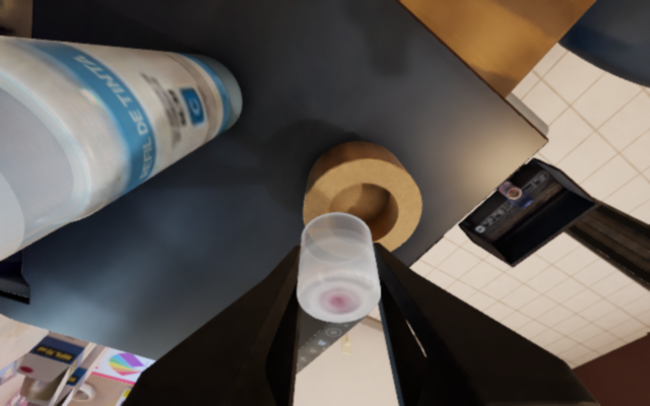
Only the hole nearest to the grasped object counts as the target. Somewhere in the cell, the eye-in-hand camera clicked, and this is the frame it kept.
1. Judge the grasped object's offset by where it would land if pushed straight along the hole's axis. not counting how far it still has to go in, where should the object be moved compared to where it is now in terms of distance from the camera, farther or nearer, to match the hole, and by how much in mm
nearer, 3.5 mm
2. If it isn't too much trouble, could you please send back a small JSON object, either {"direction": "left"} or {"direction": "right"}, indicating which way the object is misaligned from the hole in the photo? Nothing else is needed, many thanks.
{"direction": "left"}
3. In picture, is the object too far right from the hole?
No
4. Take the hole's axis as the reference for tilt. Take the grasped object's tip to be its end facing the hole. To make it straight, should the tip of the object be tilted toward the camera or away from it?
The tip should be tilted 3° away from the camera.
